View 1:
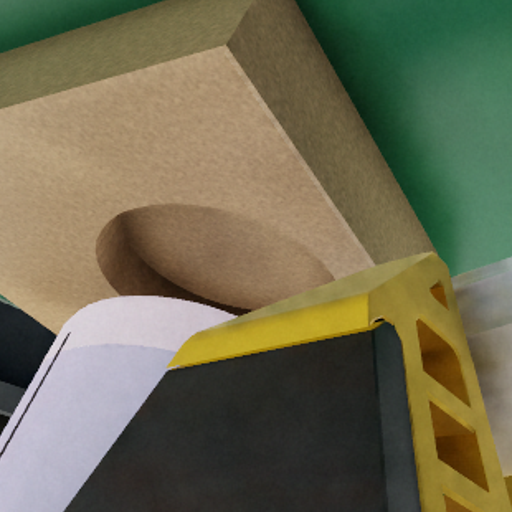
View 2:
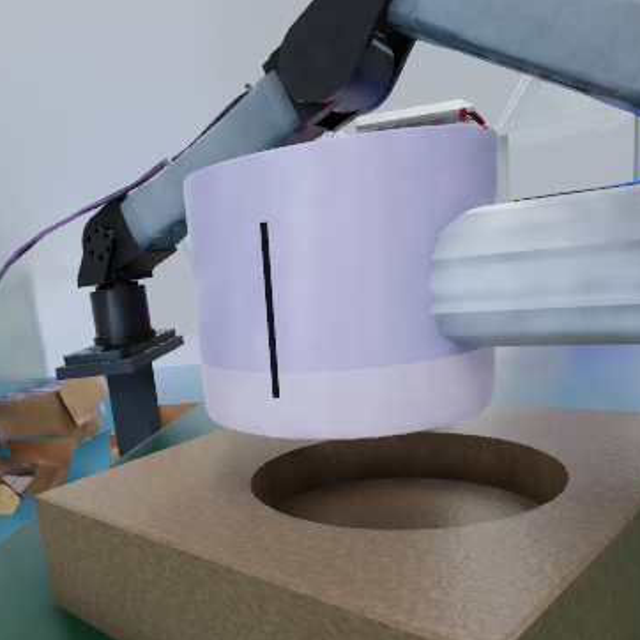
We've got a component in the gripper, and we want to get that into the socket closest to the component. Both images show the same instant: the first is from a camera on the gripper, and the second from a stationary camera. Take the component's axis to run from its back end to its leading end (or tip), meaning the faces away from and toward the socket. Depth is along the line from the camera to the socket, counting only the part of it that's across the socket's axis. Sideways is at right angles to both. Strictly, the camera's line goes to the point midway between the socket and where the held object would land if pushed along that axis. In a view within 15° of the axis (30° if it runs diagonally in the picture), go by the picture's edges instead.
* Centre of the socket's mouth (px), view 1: [220, 285]
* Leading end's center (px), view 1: [187, 360]
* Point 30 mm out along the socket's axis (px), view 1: [178, 387]
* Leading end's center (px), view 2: [341, 403]
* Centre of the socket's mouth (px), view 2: [395, 471]
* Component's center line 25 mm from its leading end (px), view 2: [335, 296]
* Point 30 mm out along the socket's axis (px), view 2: [387, 347]
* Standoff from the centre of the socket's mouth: 17.9 mm
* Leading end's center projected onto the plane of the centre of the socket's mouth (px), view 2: [347, 475]
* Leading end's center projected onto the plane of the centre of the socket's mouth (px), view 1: [211, 303]
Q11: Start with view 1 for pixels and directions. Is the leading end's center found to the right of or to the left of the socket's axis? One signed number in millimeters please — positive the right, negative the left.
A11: -0.6
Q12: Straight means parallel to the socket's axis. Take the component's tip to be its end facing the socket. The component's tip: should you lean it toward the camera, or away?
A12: toward
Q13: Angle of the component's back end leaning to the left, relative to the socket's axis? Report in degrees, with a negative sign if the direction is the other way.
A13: -1
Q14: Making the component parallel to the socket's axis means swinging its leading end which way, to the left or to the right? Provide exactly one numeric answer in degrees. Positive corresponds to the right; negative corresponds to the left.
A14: 1
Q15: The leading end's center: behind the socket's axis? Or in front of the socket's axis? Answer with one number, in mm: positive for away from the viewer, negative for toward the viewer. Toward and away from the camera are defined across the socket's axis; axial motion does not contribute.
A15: 11.2
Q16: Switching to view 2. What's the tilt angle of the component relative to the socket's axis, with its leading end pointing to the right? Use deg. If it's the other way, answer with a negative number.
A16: -2
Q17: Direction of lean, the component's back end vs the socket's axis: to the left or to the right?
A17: Right
